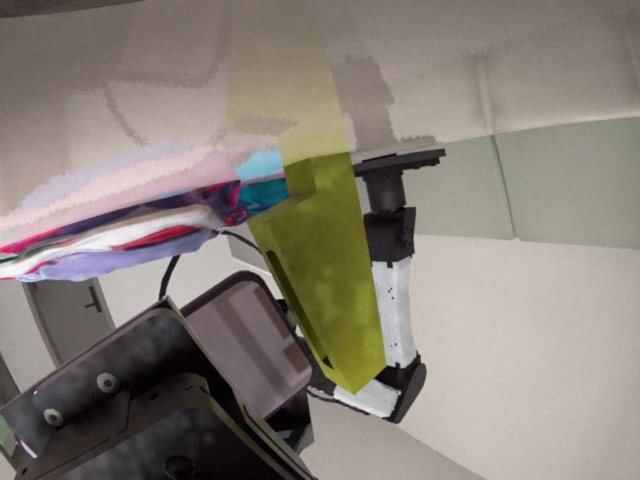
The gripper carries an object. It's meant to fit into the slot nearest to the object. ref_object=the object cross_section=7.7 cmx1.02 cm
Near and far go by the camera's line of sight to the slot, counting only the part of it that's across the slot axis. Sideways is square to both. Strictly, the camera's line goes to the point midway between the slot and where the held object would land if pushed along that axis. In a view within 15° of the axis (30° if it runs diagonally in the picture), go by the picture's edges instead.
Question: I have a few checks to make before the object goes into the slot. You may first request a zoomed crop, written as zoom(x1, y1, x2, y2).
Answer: zoom(120, 200, 370, 450)
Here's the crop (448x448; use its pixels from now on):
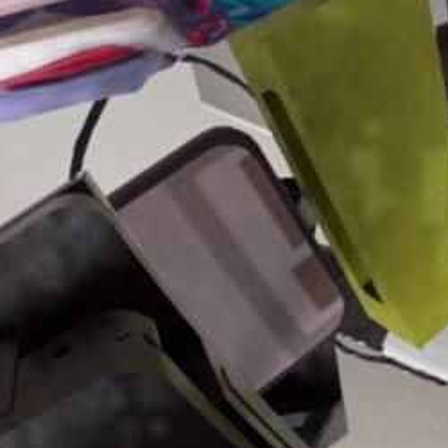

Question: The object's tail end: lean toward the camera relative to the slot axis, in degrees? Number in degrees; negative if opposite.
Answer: -2

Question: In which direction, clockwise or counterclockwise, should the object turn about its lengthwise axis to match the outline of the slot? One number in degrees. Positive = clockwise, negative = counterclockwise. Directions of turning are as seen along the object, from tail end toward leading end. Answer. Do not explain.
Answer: +2

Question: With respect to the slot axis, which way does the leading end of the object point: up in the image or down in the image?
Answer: up

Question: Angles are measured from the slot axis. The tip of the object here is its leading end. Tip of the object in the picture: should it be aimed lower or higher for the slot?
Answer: lower
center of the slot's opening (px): (325, 206)
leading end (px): (301, 221)
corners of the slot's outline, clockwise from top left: (258, 87), (277, 91), (385, 306), (362, 291)
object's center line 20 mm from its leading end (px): (247, 261)
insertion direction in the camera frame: [0.76, -0.47, 0.45]
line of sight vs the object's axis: 79 degrees
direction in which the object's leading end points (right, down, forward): [0.75, -0.51, 0.42]
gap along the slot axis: 0.0087 m
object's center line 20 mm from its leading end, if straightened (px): (246, 259)
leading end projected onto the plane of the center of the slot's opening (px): (324, 205)
